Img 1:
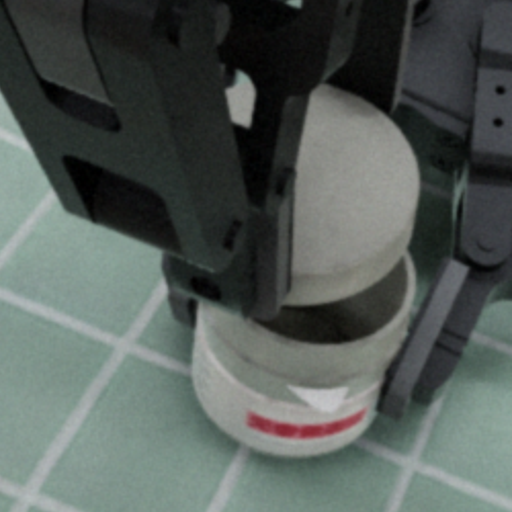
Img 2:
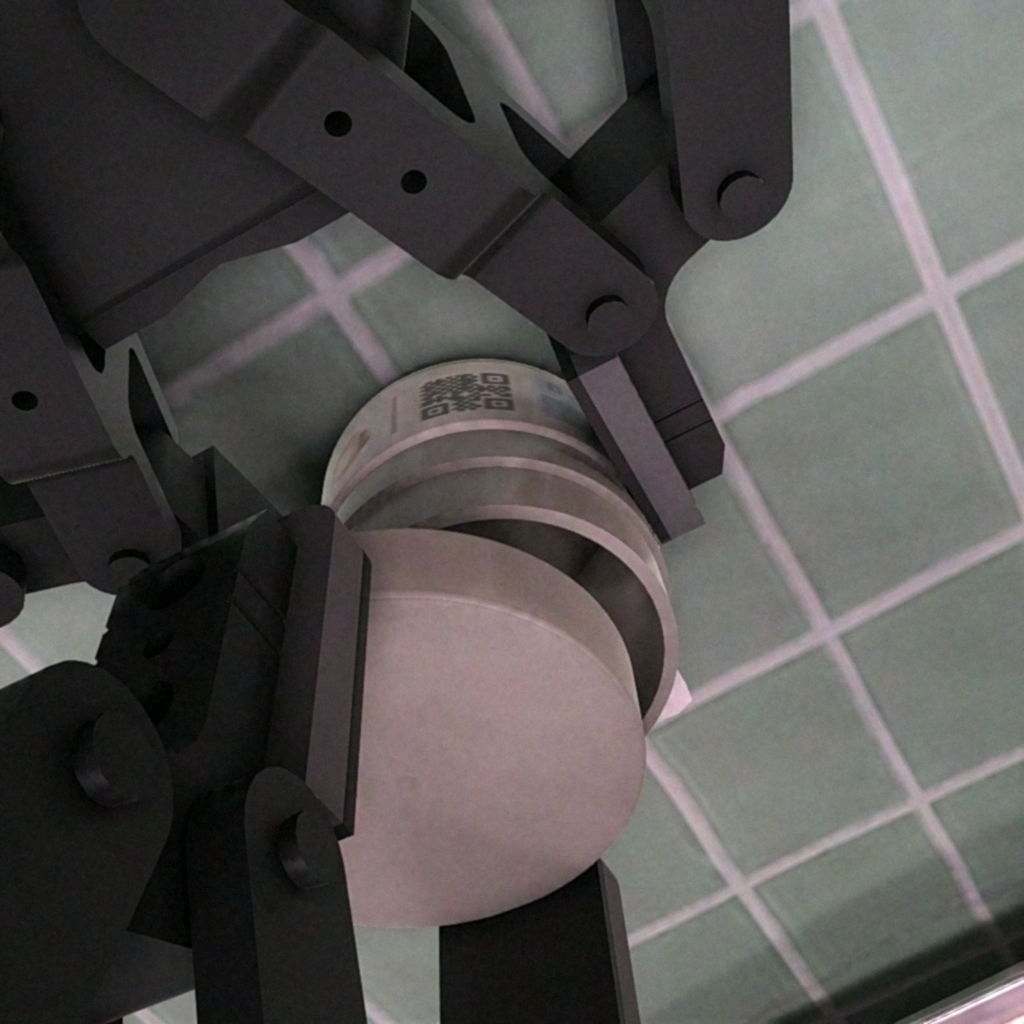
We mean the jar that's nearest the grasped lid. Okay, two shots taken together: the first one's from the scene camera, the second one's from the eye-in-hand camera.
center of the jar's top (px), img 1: (314, 266)
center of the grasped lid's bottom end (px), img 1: (292, 205)
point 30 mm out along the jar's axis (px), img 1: (338, 168)
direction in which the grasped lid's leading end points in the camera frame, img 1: [-0.15, 0.48, 0.87]
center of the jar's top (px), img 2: (497, 667)
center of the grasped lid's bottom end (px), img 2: (408, 708)
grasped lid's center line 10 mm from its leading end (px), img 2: (407, 773)
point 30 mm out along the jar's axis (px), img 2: (517, 840)
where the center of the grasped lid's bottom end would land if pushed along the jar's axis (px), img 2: (408, 666)
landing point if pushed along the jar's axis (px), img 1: (287, 231)
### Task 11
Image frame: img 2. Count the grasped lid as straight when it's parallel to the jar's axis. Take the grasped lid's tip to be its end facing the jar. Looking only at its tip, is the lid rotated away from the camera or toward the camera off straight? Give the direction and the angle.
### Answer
Toward the camera, 7°
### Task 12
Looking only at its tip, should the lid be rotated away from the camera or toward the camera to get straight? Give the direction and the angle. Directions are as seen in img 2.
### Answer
Away from the camera, 7°
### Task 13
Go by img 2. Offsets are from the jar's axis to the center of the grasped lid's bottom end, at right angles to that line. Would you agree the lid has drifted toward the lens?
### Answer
Yes
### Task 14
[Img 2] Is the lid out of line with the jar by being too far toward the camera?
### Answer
Yes
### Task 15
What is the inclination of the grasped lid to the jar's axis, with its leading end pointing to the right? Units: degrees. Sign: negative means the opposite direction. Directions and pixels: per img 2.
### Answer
+1
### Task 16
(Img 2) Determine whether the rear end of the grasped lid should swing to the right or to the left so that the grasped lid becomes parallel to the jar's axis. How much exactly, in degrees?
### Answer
1 deg right
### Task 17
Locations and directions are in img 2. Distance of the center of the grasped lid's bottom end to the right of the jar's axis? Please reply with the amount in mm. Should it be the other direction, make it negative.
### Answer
-10.9
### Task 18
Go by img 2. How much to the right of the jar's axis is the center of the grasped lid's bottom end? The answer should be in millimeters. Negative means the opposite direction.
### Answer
-10.9
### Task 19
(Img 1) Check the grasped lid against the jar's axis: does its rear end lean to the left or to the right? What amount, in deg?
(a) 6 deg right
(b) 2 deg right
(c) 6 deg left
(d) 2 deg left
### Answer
c
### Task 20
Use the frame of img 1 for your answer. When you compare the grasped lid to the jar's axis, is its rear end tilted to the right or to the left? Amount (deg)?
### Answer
6 deg left
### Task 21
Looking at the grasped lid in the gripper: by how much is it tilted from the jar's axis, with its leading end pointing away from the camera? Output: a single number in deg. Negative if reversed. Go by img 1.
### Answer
+4
